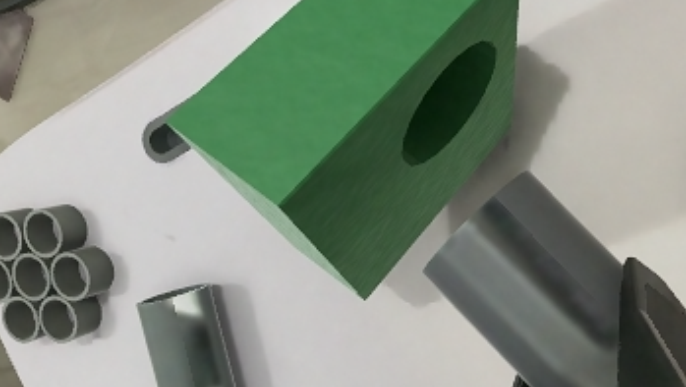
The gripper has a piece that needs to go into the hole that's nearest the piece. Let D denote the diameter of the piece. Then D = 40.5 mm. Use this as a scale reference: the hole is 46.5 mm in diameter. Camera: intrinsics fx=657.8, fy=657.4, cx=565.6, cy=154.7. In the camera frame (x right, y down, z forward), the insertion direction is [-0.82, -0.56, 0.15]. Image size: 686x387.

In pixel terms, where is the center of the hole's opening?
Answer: [451, 104]

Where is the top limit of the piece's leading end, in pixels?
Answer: [529, 170]

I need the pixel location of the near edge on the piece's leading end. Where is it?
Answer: [465, 221]

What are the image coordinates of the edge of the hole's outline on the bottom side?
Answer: [407, 165]

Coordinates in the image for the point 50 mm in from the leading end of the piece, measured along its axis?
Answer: [604, 352]

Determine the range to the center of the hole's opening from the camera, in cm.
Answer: 21.1 cm

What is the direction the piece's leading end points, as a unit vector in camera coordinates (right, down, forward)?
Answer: [-0.71, -0.70, 0.08]

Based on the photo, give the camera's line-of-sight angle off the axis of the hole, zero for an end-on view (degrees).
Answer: 71°

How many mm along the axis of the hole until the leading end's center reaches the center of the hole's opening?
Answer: 32.0 mm

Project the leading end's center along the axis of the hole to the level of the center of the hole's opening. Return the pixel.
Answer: [388, 158]

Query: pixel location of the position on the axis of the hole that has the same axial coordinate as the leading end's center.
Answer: [533, 161]

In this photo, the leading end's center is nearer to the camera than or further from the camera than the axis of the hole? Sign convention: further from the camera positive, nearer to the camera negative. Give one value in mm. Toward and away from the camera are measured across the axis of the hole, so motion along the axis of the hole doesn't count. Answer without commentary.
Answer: -17.1

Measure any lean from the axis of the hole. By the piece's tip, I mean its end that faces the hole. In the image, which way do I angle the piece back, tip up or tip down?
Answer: Tip down

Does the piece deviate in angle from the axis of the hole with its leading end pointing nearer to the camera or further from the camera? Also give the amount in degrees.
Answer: nearer, 5°

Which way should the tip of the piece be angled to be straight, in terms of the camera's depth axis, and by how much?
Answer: Away from the camera, 5°
